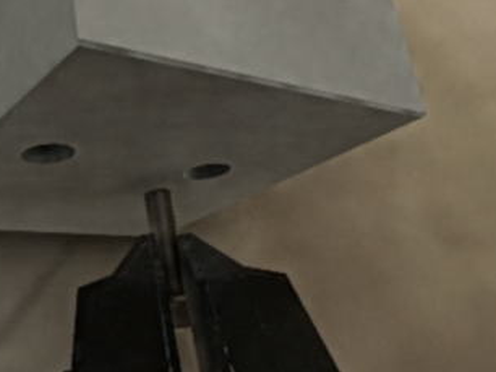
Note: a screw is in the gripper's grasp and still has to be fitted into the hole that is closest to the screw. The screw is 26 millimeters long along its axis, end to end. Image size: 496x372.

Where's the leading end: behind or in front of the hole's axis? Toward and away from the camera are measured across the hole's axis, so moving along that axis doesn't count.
behind
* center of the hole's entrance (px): [207, 171]
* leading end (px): [157, 192]
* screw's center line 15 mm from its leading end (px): [168, 268]
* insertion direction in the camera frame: [-0.12, -0.93, 0.35]
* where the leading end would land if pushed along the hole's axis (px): [156, 182]
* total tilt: 1 degree
